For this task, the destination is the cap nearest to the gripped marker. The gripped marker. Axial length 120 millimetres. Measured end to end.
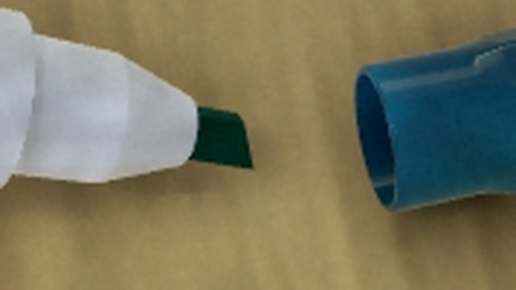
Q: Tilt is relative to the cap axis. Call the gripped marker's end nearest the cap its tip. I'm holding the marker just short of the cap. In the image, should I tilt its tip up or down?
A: Up
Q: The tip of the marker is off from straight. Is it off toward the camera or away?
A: away
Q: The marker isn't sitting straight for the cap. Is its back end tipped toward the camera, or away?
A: Toward
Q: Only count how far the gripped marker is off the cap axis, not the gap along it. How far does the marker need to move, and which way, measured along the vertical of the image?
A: 1.2 mm toward the bottom
